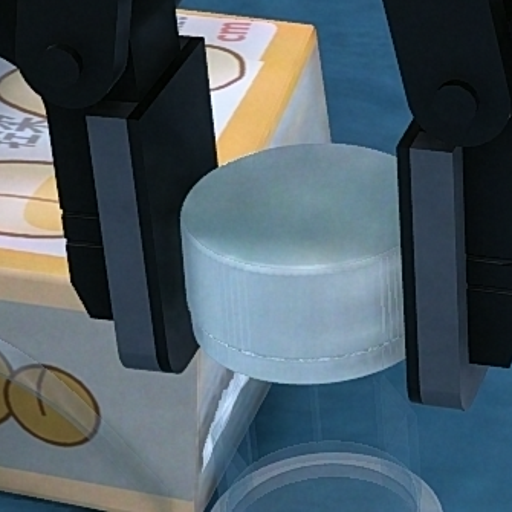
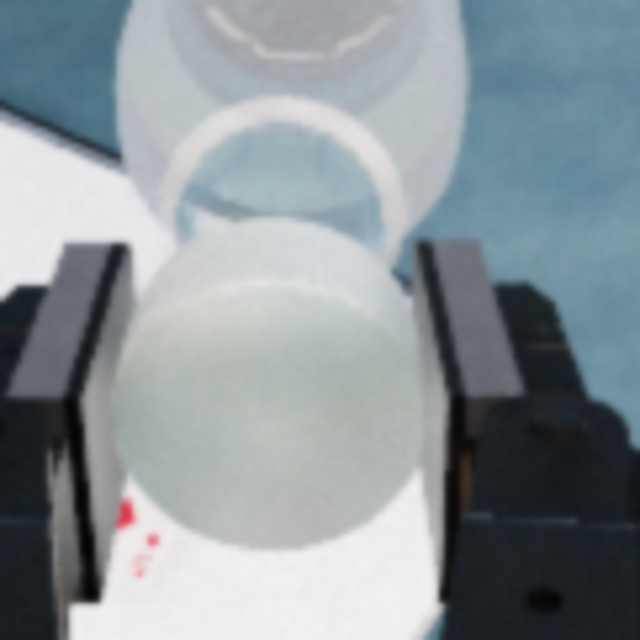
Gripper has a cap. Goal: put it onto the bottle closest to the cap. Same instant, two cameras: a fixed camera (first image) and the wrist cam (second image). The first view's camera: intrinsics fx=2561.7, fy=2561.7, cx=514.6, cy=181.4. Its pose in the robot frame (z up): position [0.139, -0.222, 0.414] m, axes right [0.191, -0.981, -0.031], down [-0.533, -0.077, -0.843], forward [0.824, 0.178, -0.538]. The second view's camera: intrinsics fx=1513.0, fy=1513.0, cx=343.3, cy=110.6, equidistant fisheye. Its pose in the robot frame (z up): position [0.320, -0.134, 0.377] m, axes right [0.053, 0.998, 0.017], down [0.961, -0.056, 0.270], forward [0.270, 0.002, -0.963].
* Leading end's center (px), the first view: [315, 316]
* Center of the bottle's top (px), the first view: [314, 423]
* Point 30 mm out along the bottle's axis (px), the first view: [295, 224]
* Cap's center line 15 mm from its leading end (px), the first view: [308, 212]
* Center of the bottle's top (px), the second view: [277, 267]
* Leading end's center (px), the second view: [273, 348]
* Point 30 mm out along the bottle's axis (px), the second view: [270, 382]
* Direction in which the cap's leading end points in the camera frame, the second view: [-0.02, -0.32, 0.95]
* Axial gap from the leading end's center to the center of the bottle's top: 13.9 mm
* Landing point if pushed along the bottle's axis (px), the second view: [277, 297]
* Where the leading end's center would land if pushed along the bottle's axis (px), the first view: [323, 405]
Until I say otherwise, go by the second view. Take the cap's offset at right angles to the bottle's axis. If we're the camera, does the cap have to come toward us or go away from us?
toward us
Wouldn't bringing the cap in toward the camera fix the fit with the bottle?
Yes
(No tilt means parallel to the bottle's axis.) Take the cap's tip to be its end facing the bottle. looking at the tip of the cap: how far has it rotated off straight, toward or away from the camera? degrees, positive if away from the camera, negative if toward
-3°
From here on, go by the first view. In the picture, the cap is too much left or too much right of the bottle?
Too much right
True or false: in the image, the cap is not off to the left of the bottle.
True
